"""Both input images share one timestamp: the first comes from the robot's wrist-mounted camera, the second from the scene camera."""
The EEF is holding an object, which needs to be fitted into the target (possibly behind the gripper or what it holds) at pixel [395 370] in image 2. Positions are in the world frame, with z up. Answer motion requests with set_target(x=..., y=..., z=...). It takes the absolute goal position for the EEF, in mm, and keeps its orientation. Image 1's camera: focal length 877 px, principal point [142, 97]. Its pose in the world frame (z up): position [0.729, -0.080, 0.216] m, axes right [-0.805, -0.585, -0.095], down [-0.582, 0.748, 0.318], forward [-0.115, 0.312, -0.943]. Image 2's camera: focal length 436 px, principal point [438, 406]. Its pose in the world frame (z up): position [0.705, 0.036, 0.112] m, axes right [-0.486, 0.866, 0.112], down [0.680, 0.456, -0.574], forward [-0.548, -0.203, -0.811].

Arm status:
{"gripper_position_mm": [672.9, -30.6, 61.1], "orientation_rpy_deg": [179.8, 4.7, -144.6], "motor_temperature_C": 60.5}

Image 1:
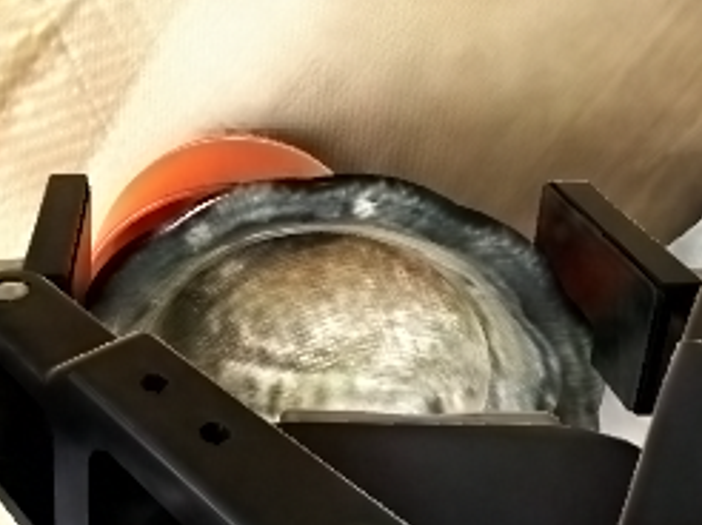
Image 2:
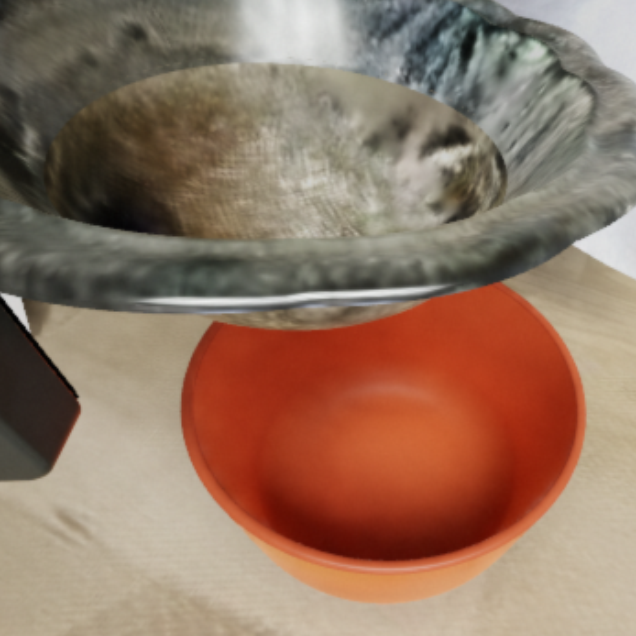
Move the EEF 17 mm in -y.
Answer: set_target(x=672.9, y=-47.6, z=61.1)
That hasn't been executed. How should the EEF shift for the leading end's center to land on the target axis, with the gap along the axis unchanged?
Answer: set_target(x=675.9, y=-11.6, z=61.1)
